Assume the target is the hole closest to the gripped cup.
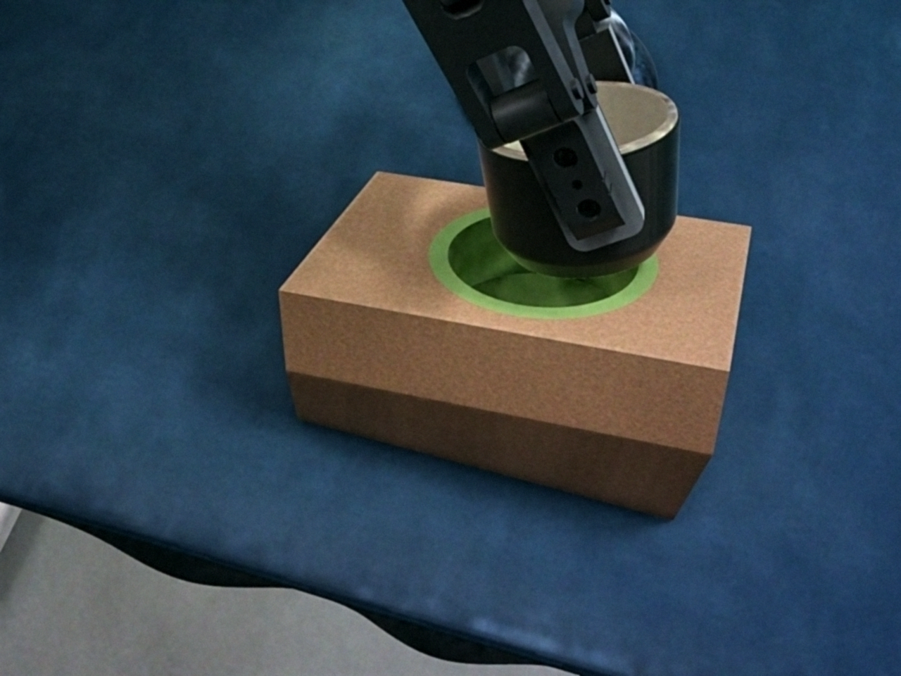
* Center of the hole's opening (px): (542, 255)
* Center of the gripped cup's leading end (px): (585, 241)
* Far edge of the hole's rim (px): (547, 211)
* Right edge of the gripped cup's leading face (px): (663, 237)
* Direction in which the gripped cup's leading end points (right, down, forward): [0.13, 0.83, 0.54]
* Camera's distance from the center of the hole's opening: 34.3 cm
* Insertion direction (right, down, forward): [-0.01, 0.82, 0.57]
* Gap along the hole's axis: 6.9 mm
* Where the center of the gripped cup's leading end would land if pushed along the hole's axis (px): (583, 260)

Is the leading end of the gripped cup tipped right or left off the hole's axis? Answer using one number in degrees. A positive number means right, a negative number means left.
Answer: 8

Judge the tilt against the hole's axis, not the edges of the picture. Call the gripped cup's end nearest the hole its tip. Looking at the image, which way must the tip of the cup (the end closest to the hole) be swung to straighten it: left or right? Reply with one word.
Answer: left

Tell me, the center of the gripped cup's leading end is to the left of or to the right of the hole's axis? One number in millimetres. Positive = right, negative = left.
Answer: 12.9

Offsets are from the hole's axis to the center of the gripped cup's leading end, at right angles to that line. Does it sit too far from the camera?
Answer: No.

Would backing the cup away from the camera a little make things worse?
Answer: No

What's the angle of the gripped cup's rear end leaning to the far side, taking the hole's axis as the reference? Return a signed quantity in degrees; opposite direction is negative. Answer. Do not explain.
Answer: 1

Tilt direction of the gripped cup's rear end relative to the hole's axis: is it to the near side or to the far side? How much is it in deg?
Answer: Far side, 1 degree
